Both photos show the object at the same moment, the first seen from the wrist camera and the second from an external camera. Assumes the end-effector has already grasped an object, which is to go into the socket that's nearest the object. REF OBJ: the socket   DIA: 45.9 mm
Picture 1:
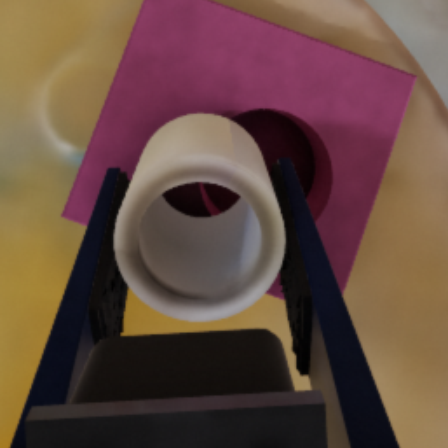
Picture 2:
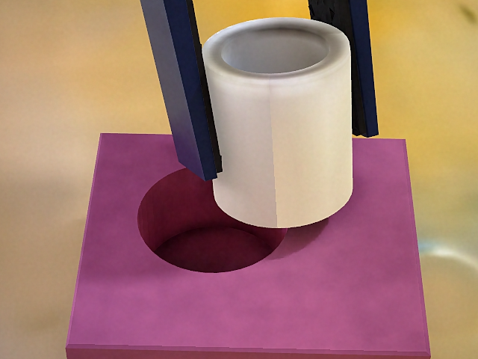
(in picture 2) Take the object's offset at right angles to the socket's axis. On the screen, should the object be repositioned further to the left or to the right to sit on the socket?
It should be repositioned further to the left.
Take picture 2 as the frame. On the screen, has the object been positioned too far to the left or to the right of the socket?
It has been positioned too far to the right.
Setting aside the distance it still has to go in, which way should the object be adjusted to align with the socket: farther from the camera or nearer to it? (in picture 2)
Nearer
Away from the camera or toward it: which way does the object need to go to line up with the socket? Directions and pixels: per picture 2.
toward
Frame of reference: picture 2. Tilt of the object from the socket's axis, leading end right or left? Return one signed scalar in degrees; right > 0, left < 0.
+4
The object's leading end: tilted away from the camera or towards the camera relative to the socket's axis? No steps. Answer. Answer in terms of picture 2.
Towards
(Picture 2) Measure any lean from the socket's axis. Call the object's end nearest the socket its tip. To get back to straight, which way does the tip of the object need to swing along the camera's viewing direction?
Away from the camera
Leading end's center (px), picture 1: (201, 174)
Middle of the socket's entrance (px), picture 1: (265, 175)
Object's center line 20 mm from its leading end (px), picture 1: (201, 198)
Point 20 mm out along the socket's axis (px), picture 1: (273, 183)
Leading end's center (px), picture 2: (283, 190)
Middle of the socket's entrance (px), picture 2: (213, 215)
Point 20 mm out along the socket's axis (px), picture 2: (212, 167)
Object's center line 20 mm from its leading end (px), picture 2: (280, 133)
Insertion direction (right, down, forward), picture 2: [-0.01, 0.72, 0.69]
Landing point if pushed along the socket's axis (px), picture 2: (282, 201)
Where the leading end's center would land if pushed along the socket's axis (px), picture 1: (202, 172)
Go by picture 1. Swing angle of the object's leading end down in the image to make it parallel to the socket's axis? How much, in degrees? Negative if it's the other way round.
+13
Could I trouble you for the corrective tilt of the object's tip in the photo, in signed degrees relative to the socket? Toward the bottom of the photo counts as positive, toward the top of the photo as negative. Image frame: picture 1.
+13°
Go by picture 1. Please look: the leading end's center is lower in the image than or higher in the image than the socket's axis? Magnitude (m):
0.0011 m higher
